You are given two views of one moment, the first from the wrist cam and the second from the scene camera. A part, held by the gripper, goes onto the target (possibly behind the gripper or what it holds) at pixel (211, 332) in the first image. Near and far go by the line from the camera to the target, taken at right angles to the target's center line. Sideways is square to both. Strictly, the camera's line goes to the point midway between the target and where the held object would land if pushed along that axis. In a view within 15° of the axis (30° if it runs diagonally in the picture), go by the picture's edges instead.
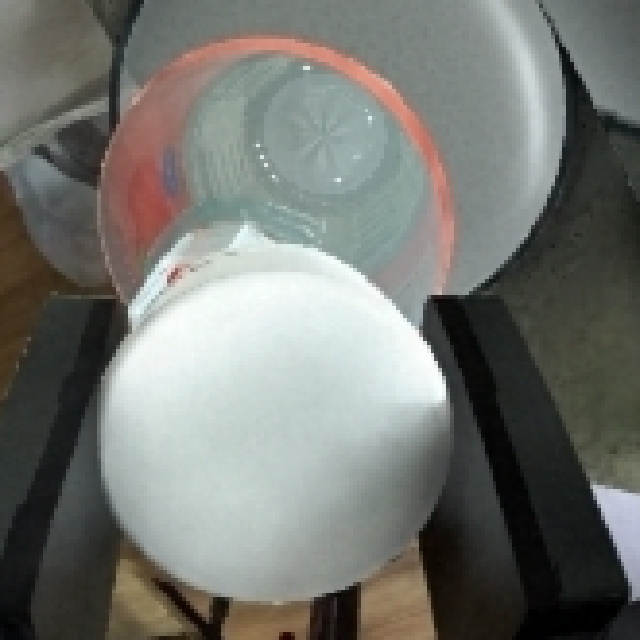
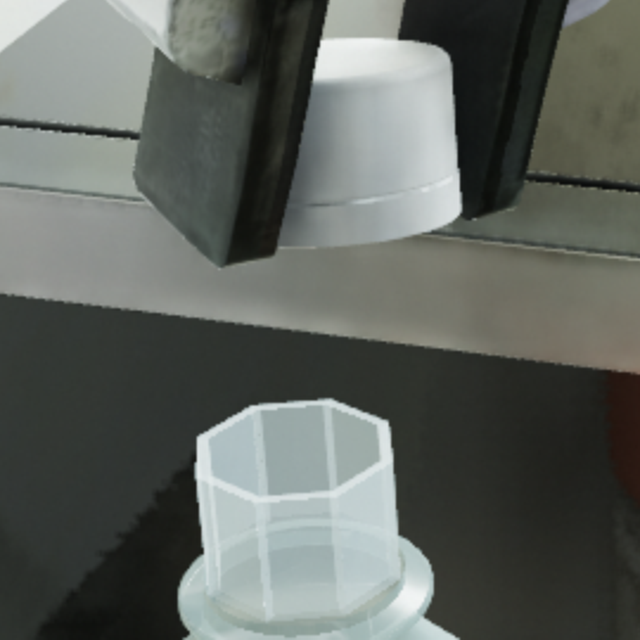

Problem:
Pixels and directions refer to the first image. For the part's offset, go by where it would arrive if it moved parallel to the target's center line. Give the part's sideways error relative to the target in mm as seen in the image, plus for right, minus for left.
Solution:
+9 mm
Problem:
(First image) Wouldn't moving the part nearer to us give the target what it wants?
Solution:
No
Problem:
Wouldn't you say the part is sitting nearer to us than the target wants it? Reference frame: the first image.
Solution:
Yes
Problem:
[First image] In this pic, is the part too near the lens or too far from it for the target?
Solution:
Too near
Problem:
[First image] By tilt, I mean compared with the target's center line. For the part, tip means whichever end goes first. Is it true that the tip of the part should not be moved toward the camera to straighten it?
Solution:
No
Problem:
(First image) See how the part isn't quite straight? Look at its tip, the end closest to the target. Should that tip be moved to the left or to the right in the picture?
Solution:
Right
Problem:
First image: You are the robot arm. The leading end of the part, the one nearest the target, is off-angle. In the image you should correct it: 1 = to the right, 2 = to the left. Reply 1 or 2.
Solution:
1
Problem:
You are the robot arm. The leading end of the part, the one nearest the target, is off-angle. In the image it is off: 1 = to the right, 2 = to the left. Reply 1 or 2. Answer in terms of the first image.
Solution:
2
